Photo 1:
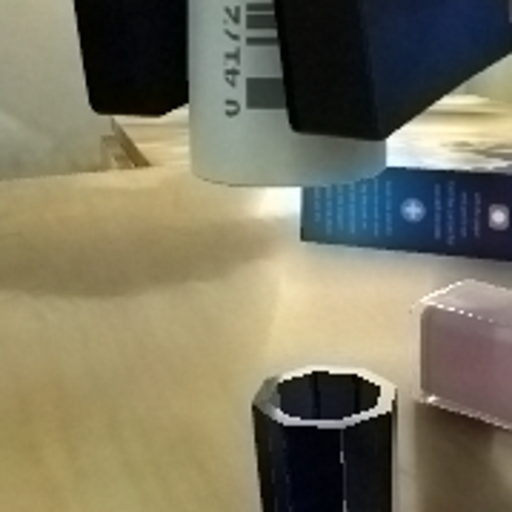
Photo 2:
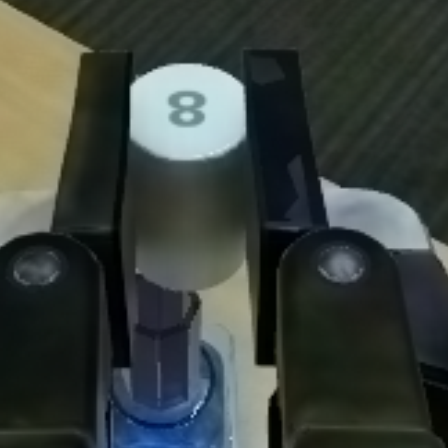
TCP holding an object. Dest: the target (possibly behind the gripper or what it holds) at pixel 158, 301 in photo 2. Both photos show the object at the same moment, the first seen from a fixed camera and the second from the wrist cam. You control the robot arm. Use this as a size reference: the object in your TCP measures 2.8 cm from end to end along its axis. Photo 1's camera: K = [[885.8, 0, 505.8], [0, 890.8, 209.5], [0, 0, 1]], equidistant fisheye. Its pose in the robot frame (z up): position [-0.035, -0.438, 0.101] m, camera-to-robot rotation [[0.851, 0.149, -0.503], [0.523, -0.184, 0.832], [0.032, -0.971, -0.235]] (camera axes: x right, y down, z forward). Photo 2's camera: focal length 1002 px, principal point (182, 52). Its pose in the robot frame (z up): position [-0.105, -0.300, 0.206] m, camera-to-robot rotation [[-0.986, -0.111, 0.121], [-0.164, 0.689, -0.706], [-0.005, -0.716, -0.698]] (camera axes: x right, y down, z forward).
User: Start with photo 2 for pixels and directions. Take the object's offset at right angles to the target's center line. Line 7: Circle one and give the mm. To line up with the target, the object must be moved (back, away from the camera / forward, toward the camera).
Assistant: Back, away from the camera, 2 mm

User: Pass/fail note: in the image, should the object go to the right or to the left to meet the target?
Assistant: To the left
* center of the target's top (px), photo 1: (325, 394)
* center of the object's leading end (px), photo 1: (288, 167)
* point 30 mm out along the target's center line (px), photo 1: (317, 59)
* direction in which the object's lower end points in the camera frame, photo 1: [-0.03, 0.97, 0.24]
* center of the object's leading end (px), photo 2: (187, 239)
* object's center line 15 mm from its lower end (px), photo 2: (187, 172)
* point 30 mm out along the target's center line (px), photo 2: (153, 183)
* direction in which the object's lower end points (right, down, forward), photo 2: [0.01, 0.72, 0.69]
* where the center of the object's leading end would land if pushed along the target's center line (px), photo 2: (188, 313)
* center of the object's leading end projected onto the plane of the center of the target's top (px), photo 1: (296, 375)
